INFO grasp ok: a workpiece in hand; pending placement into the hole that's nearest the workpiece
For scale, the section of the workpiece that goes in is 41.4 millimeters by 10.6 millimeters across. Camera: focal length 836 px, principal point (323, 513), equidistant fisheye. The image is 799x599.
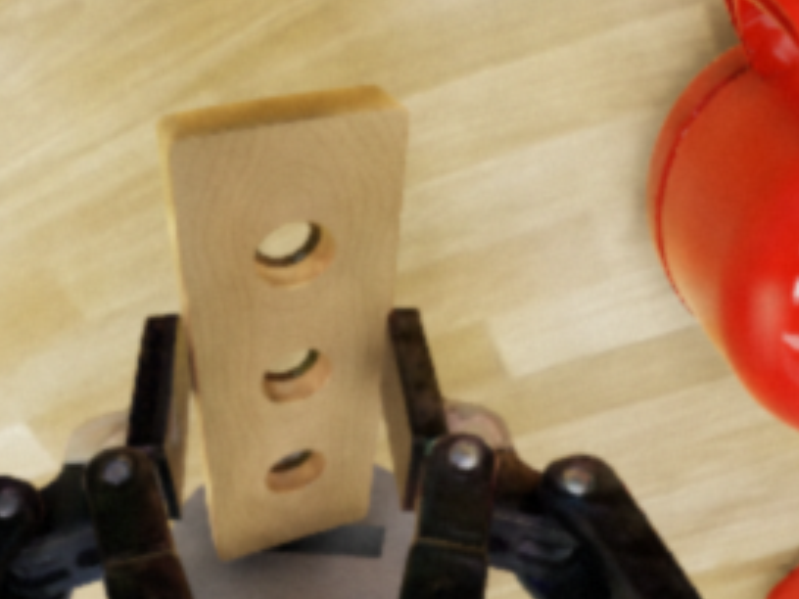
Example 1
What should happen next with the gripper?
Tilt the workpiece's tail end 8° away from the camera, pivoting on its leading end. Turn it 27° clockwise, as seen from its tail end. Shift the workpiece 3.1 mm right. Then push it straight in.
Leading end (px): (292, 527)
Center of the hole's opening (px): (304, 537)
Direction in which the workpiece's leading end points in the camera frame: [-0.02, 0.60, 0.80]
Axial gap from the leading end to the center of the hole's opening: 4.2 mm
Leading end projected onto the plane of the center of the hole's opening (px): (292, 538)
